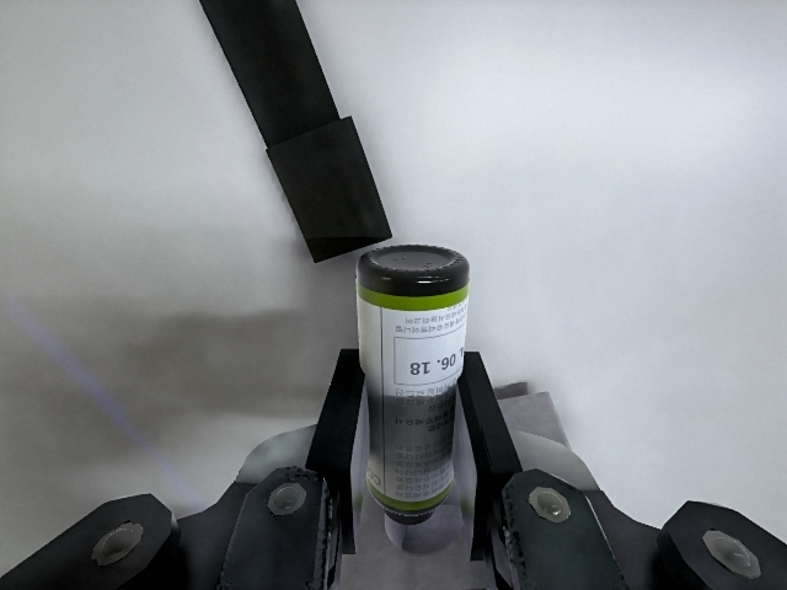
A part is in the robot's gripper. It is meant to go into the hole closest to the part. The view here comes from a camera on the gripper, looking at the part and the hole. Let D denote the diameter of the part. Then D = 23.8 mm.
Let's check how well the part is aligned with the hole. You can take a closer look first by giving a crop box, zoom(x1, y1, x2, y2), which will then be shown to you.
zoom(100, 110, 580, 590)
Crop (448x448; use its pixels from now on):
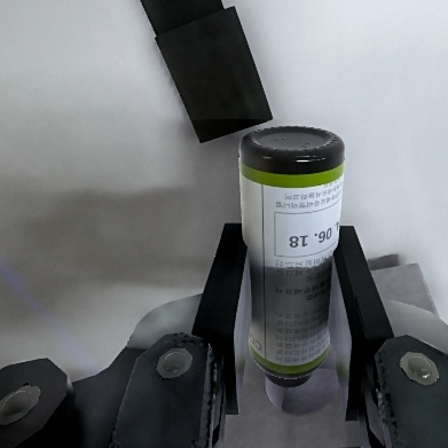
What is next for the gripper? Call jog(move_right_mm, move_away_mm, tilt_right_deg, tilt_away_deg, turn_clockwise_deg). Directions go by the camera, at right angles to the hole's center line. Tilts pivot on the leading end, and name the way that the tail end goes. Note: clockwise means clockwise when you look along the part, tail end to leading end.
jog(2.9, -1.2, -18, 7, 0)
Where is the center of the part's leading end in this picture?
(288, 361)
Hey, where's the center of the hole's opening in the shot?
(303, 372)
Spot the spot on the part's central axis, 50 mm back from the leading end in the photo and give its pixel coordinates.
(290, 215)
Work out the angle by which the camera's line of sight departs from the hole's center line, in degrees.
40 degrees
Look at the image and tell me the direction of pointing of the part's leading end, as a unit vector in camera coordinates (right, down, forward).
[0.00, 0.93, 0.38]
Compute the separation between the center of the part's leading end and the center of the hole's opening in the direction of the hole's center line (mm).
5.3 mm
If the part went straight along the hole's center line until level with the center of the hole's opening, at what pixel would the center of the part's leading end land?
(293, 373)
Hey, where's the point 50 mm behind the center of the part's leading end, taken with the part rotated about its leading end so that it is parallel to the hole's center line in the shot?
(225, 224)
